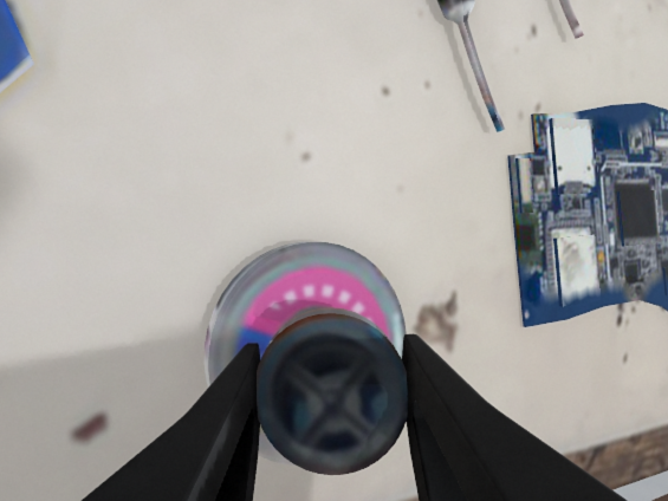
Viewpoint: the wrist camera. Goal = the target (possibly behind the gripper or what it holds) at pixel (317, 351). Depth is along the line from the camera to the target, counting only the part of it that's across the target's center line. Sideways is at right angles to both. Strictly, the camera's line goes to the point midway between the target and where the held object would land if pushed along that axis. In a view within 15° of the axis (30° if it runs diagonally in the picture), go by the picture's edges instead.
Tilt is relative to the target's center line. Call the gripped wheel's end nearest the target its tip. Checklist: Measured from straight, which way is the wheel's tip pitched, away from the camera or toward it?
The tip is pitched 20° away from the camera.
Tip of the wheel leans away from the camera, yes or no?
Yes
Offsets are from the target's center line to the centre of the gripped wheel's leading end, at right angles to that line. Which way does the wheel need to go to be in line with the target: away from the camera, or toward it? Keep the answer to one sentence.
It needs to go toward the camera.
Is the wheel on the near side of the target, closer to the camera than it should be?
No
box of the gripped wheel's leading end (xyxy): [259, 307, 403, 456]
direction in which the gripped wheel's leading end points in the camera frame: [0.04, 0.04, 1.00]
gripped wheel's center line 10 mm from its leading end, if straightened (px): [349, 393]
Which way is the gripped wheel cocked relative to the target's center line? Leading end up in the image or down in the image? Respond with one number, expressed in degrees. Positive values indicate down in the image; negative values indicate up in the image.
-13
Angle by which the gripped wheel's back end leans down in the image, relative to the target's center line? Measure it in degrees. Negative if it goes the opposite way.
13
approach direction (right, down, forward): [-0.37, 0.05, 0.93]
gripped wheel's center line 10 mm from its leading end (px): [331, 395]
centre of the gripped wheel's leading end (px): [330, 381]
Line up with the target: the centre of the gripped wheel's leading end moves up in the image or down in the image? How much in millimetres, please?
up, 4.6 mm
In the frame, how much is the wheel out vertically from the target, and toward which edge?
4.6 mm, toward the bottom edge
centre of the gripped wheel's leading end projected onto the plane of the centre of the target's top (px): [318, 373]
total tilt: 24°
